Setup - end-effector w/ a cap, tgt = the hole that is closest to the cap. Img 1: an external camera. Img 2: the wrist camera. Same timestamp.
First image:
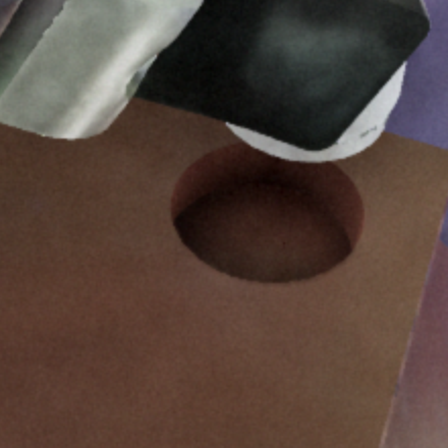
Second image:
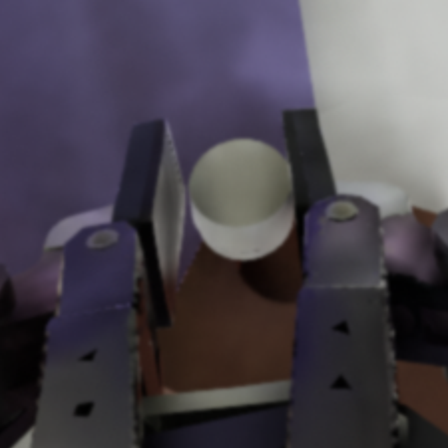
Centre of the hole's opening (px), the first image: (270, 207)
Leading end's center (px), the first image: (304, 102)
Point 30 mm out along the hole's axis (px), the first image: (311, 21)
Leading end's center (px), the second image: (245, 216)
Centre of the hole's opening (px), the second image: (288, 253)
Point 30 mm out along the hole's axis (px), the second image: (280, 172)
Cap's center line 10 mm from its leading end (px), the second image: (241, 190)
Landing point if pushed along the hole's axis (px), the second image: (249, 240)
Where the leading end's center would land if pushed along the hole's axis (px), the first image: (292, 157)
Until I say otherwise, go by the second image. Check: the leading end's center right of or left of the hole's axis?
Left
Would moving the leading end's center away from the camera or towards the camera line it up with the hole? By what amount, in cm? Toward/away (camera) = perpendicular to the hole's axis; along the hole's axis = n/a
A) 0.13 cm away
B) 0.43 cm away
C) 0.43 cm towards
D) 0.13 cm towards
C
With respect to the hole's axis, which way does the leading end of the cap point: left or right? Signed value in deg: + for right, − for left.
0
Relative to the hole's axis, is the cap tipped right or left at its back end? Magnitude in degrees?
0°
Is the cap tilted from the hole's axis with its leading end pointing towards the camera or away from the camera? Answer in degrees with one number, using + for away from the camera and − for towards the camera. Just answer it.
1
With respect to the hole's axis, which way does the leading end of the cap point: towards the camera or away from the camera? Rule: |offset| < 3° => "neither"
neither
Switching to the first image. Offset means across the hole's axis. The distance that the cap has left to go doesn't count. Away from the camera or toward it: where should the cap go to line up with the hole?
Toward it
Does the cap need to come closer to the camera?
Yes.
